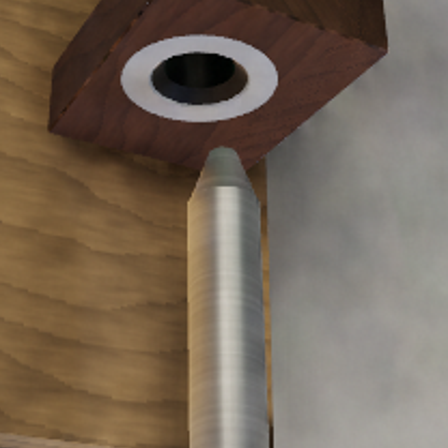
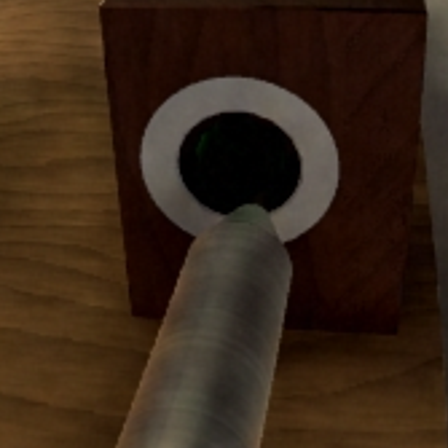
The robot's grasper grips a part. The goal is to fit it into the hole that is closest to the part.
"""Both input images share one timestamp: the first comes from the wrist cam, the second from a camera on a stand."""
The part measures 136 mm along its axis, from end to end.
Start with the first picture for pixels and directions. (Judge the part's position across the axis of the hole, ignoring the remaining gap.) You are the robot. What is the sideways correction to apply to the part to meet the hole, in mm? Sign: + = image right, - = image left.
-3.0 mm
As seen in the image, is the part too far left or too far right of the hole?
Too far right
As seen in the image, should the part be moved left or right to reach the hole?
Left
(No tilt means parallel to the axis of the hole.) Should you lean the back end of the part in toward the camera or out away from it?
away
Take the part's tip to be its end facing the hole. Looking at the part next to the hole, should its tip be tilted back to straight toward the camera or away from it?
Its tip should be tilted back toward the camera.
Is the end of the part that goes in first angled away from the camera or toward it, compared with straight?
away
